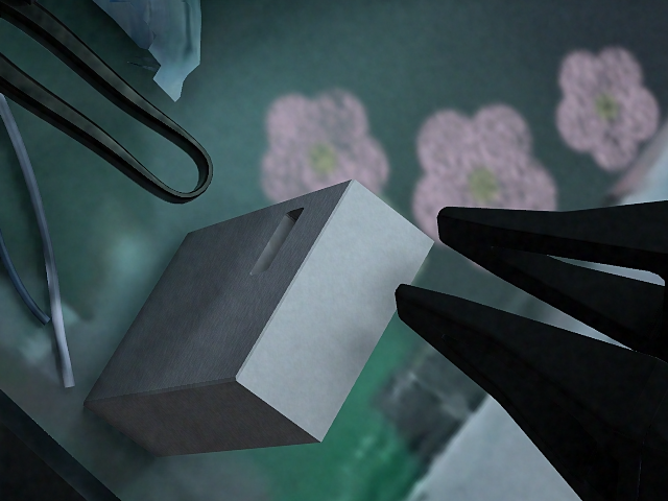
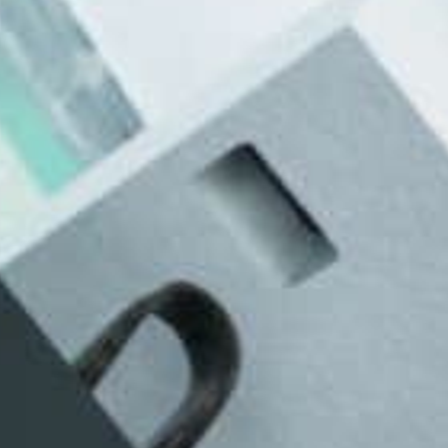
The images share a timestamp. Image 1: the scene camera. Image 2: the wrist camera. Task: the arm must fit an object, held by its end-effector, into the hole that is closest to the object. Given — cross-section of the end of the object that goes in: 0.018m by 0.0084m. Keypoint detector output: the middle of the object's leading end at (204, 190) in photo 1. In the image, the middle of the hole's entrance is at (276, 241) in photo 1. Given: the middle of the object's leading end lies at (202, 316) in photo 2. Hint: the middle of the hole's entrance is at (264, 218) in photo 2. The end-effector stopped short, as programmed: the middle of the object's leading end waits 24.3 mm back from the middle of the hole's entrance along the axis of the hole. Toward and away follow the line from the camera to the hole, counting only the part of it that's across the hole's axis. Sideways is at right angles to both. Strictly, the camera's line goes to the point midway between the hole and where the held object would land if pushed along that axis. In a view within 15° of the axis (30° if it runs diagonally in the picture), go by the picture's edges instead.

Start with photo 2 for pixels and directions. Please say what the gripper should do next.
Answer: Swing the object's rear end 4.6° right and 4.6° closer to the camera, pivoting on its leading end. Then push it straight in.

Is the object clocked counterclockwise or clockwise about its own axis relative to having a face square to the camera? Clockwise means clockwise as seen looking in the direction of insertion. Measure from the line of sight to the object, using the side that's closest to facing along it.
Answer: Clockwise
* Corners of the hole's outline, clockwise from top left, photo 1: (286, 212), (305, 206), (266, 271), (248, 276)
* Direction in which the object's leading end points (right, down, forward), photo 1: [0.78, 0.60, 0.20]
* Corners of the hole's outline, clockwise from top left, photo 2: (186, 179), (247, 138), (344, 257), (281, 293)
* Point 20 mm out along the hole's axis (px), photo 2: (213, 293)
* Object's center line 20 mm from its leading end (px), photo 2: (126, 406)
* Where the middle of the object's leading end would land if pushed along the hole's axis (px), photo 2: (266, 223)
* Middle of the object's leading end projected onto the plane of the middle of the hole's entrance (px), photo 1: (274, 243)

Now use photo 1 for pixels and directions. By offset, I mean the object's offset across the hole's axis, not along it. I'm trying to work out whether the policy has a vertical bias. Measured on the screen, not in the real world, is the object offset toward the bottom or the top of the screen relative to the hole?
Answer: Bottom

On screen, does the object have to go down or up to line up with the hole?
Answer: Up
